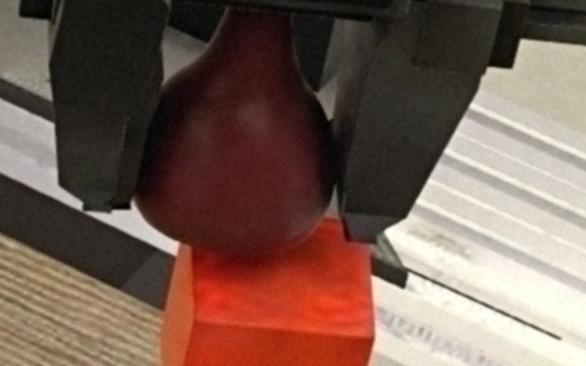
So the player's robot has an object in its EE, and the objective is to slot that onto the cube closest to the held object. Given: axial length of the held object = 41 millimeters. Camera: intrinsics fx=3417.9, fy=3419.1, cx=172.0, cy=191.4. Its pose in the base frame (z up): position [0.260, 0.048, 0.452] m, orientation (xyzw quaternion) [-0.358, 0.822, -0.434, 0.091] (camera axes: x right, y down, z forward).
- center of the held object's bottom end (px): (222, 215)
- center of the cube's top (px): (281, 266)
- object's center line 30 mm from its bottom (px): (254, 43)
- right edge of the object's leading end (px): (314, 233)
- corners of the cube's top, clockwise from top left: (188, 196), (369, 219), (378, 339), (189, 315)
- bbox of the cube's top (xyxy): [188, 196, 378, 339]
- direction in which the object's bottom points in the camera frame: [-0.16, 0.89, 0.43]
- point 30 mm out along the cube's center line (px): (316, 116)
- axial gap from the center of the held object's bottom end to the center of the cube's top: 4.6 mm
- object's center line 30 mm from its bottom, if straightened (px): (256, 63)
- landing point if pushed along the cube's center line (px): (218, 237)

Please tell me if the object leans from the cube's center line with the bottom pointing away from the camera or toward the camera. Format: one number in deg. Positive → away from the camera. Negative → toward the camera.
-12

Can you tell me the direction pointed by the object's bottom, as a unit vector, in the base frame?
[-0.14, 0.15, -0.98]

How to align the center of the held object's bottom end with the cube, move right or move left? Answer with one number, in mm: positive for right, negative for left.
10.8

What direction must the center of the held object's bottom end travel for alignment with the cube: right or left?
right

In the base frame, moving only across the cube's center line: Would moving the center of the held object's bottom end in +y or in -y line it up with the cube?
-y

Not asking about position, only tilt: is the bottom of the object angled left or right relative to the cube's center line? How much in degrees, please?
right, 2 deg

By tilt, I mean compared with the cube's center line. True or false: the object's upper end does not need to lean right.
false

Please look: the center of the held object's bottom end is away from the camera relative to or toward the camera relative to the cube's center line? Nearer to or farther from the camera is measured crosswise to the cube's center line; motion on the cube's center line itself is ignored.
away

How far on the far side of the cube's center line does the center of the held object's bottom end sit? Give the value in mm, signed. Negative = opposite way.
3.7

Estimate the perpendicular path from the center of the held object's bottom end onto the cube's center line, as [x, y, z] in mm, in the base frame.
[-11.1, -2.9, 0.0]
